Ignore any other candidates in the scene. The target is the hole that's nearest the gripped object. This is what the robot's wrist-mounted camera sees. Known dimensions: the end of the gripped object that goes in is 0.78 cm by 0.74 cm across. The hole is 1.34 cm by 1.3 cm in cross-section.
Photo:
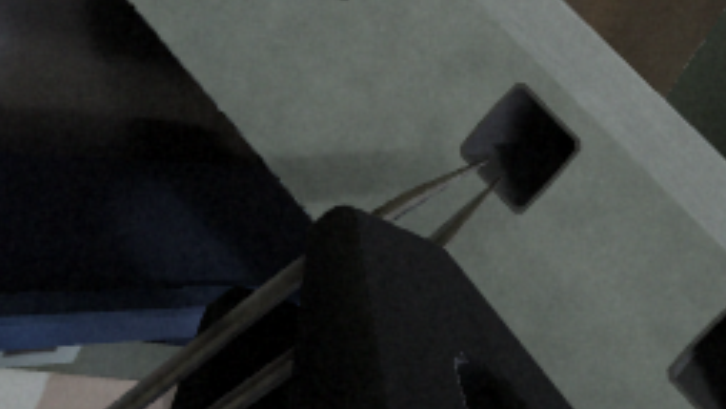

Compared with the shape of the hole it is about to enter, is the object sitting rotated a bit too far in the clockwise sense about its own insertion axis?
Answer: Yes
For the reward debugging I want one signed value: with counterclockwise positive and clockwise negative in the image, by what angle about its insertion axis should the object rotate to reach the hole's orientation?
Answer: 12.7°
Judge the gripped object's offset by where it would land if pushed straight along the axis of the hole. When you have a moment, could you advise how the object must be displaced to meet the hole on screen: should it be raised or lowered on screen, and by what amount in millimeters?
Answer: Raised, 2.4 mm
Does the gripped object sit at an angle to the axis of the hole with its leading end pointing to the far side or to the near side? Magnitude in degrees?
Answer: 6.3 degrees to the far side
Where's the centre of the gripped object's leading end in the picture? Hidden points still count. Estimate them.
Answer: [495, 167]
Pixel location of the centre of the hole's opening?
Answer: [519, 147]
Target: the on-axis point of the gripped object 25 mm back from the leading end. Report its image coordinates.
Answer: [439, 209]
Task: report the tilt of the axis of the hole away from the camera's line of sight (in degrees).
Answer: 20.6
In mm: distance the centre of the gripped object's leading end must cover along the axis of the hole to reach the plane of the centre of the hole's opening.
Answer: 9.8 mm
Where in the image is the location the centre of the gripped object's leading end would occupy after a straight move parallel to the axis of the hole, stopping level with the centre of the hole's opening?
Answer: [520, 164]
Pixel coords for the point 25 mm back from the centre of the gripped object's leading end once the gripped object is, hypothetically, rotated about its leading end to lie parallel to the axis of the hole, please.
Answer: [413, 178]
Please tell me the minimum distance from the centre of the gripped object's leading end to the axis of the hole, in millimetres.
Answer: 2.4
